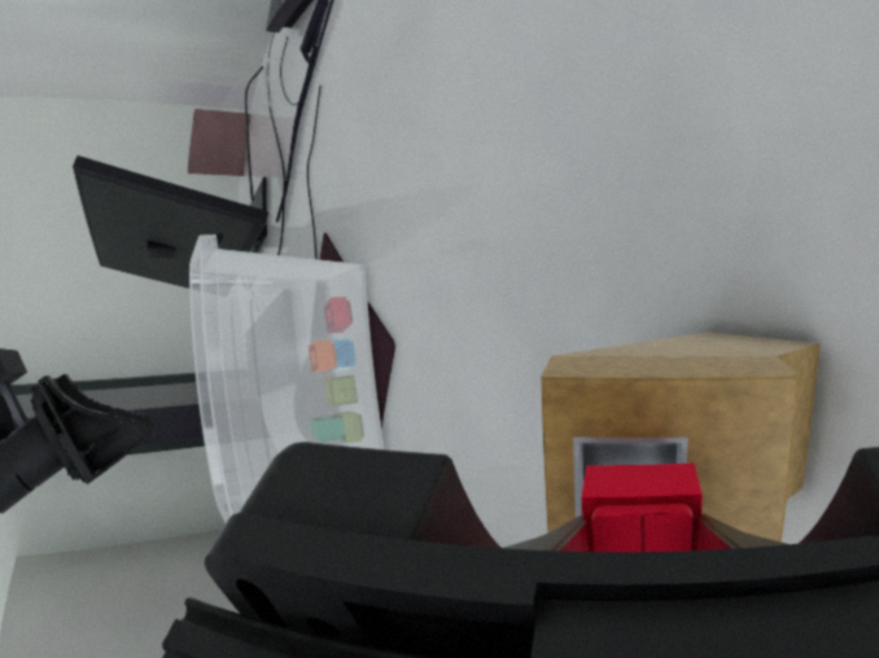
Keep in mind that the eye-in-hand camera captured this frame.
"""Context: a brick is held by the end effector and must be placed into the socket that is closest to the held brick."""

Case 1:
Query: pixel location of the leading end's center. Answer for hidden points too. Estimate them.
[641, 510]

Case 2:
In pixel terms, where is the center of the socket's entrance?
[630, 488]

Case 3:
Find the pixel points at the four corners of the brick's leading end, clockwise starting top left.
[586, 465], [694, 462], [692, 549], [591, 552]

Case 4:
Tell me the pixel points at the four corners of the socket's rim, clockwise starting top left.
[579, 442], [681, 442], [678, 529], [581, 529]

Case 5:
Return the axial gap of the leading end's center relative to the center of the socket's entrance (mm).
15.1 mm

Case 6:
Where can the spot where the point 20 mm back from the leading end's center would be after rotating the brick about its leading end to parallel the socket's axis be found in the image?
[643, 545]

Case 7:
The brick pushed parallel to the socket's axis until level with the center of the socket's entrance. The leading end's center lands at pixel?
[639, 487]

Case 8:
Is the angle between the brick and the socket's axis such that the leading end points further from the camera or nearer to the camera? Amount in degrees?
Nearer, 1°

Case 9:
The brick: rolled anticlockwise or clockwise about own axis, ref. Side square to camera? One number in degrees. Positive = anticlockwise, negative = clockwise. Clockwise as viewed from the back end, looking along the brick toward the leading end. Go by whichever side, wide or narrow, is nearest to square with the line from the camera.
-1

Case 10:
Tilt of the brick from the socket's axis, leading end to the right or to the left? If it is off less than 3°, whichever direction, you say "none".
none

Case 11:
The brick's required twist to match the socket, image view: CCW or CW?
CW

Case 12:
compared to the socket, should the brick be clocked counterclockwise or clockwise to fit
clockwise
